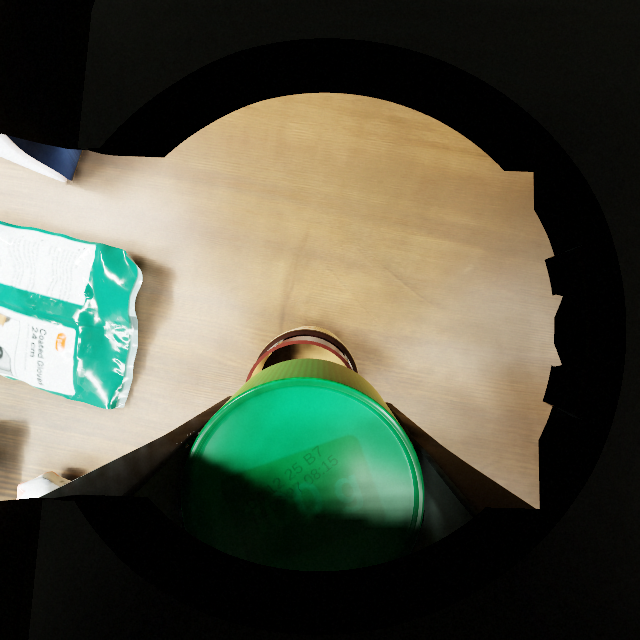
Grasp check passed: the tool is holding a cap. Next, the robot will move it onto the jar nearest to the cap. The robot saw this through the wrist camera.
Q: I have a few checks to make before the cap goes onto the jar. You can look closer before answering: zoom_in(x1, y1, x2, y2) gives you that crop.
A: zoom_in(150, 290, 450, 590)
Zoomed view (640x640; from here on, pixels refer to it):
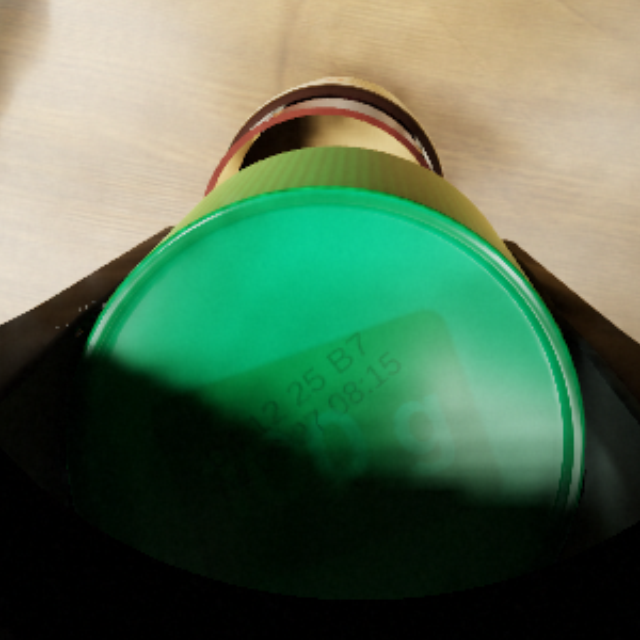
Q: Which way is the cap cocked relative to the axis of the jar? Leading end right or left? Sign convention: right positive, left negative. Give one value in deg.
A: 0
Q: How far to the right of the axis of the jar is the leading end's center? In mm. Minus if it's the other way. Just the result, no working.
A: 5.9
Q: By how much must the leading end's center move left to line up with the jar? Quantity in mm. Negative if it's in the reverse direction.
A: 5.9
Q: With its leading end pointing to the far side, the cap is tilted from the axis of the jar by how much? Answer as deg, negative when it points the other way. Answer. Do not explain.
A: 0
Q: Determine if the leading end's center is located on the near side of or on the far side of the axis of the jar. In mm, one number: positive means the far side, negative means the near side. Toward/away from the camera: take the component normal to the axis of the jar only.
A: 7.2
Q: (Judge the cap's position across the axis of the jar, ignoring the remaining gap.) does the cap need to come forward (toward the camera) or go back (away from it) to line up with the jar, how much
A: forward, 7.2 mm
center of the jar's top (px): (323, 231)
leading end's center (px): (336, 333)
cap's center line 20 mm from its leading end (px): (328, 422)
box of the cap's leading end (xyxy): [147, 145, 525, 517]
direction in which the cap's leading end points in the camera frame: [0.00, -0.03, 1.00]
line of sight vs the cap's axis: 32 deg
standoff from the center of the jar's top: 26.5 mm
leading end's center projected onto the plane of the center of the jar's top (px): (343, 265)
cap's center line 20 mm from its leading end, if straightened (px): (326, 421)
